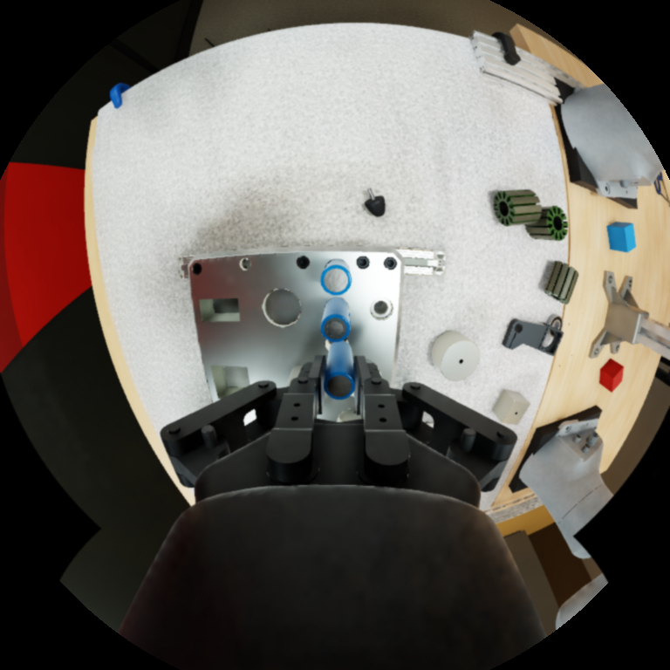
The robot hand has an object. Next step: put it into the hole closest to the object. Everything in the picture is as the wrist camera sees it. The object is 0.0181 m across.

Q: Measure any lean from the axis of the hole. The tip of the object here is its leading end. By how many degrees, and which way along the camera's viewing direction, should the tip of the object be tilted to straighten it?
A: 5° toward the camera

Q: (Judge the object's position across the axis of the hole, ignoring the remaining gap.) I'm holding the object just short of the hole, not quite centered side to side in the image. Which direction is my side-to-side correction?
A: Leftward.

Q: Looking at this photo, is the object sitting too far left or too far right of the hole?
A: It's sitting too far right.

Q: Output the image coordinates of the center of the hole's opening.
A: (336, 344)

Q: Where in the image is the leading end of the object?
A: (340, 350)

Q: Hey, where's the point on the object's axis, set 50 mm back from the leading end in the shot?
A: (339, 376)

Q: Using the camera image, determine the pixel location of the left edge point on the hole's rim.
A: (325, 344)

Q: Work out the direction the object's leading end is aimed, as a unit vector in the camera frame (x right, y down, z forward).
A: [0.03, -0.26, 0.96]

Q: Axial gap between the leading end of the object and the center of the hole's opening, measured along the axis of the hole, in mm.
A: 7 mm

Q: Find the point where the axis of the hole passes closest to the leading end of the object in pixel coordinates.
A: (336, 347)

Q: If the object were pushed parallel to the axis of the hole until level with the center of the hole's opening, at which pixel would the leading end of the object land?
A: (340, 347)
